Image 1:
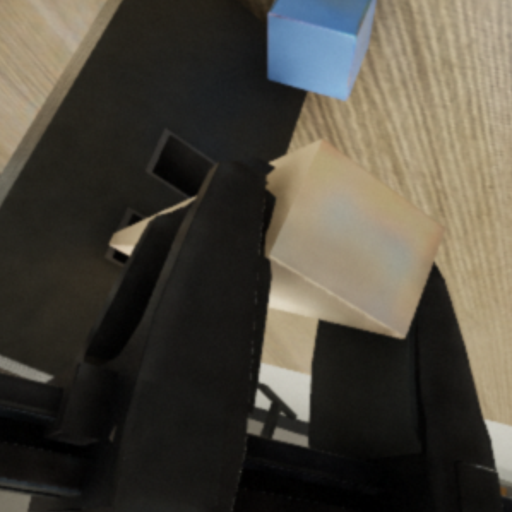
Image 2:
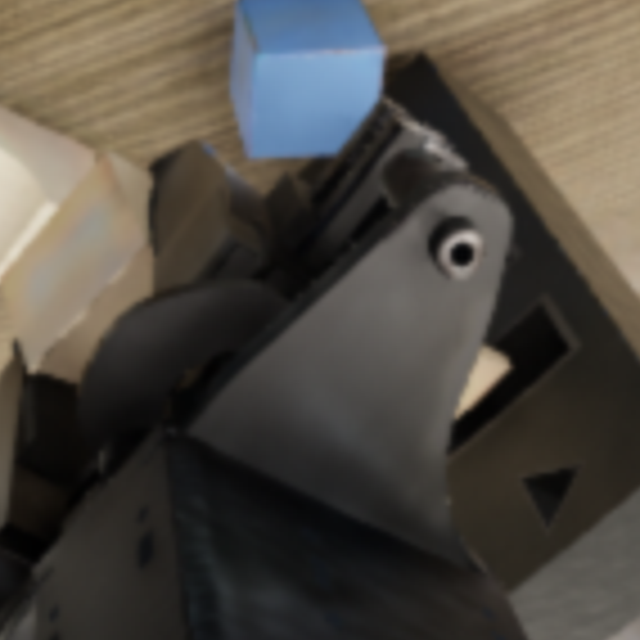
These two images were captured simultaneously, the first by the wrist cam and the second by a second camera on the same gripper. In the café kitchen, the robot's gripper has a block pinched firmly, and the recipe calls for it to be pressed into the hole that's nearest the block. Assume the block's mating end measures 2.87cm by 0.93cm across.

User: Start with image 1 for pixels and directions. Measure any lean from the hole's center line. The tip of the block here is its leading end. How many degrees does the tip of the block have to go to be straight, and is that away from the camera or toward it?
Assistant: 8°, toward the camera
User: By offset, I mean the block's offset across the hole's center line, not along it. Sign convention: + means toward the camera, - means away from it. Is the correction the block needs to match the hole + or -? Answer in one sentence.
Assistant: The correction is -.
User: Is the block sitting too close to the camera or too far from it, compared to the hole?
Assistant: Too close
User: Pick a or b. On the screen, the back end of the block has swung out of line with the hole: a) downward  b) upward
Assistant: a
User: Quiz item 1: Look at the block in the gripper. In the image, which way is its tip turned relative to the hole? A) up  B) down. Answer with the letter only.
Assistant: A
